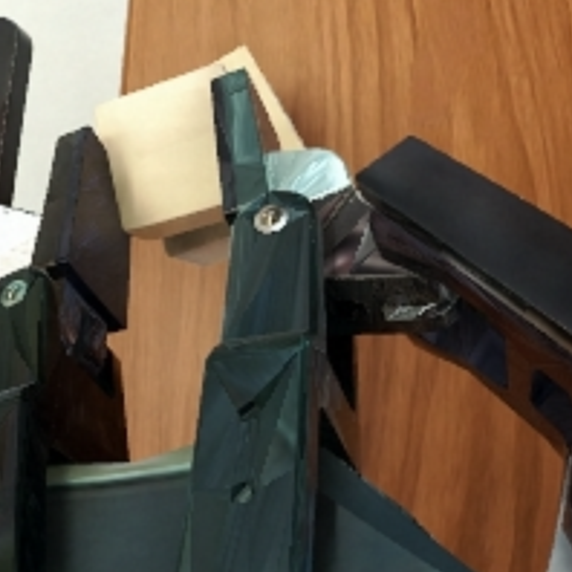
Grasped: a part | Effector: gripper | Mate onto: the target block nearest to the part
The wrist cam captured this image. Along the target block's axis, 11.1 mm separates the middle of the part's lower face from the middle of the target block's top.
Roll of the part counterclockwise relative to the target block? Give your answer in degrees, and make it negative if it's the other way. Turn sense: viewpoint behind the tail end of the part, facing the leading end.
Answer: -4
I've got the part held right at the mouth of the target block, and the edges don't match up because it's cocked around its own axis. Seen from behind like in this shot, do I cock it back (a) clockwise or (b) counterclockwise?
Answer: b
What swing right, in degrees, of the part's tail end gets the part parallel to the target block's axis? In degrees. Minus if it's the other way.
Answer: 0
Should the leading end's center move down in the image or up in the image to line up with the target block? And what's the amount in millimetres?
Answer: Down, 0.3 mm
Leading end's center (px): (191, 163)
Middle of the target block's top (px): (204, 176)
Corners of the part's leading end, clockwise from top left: (119, 125), (238, 83), (273, 206), (142, 244)
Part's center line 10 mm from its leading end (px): (176, 152)
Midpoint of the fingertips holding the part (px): (168, 137)
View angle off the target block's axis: 22 deg
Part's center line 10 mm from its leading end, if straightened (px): (176, 152)
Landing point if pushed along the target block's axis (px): (206, 175)
